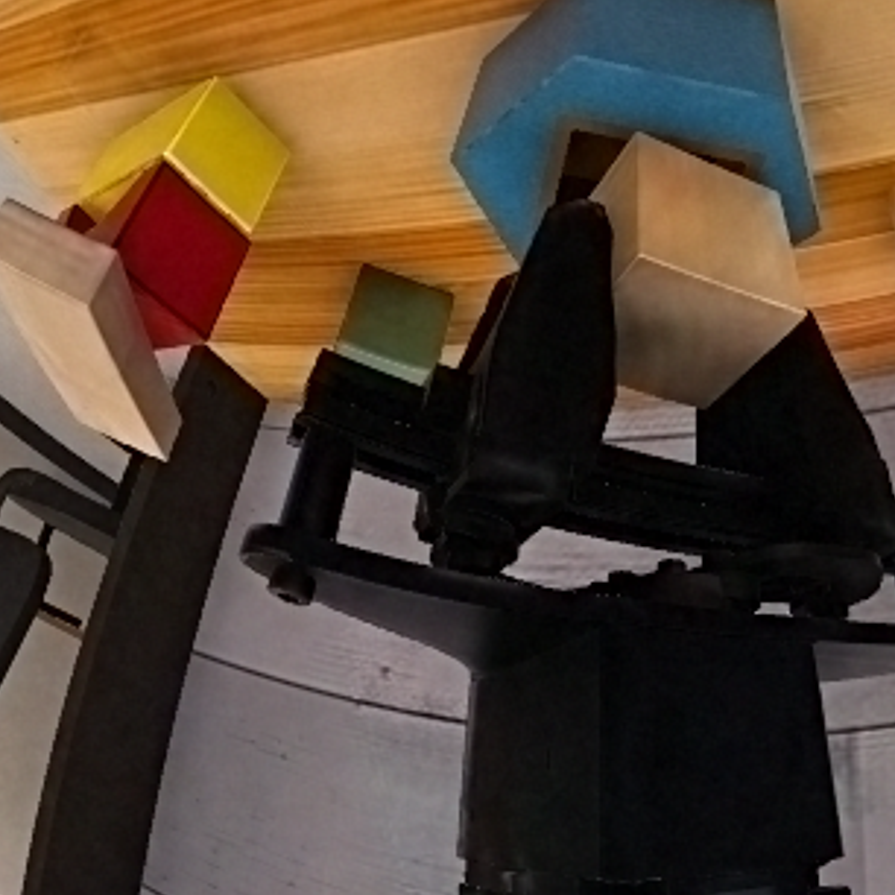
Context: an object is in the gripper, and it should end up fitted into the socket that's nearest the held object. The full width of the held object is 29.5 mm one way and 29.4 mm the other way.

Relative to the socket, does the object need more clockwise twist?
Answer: No.
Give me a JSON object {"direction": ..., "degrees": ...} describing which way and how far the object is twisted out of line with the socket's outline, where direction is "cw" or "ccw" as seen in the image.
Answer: {"direction": "cw", "degrees": 17}
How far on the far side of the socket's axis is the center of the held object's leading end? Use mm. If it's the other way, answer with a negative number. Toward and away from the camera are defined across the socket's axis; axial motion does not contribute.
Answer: -2.0
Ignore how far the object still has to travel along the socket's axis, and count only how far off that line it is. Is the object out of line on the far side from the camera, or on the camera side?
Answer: On the camera side, 2.0 mm.
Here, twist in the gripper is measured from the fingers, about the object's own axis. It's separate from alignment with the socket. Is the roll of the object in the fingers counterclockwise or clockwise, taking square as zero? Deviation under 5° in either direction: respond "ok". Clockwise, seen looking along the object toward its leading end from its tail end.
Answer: ok
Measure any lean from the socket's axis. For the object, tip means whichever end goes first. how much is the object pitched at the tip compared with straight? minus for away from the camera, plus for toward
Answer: -8°
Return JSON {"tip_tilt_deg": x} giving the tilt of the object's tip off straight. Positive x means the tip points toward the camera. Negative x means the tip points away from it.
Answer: {"tip_tilt_deg": -8}
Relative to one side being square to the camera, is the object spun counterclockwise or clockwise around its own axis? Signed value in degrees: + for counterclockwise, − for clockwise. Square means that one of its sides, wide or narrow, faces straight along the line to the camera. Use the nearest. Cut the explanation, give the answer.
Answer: -33
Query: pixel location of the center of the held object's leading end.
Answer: (667, 216)
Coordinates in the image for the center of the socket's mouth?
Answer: (640, 203)
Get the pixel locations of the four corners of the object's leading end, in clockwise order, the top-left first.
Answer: (636, 128), (779, 190), (692, 289), (558, 238)
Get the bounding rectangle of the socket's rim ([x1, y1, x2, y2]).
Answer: [546, 128, 747, 264]
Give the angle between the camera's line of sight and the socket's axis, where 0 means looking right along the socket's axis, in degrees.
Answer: 49°
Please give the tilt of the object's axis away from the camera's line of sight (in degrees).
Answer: 43°
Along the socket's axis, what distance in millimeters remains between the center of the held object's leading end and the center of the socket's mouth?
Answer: 4.6 mm
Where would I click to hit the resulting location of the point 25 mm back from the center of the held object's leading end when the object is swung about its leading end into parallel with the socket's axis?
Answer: (663, 333)
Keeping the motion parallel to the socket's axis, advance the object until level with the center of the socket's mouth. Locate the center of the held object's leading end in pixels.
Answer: (667, 197)
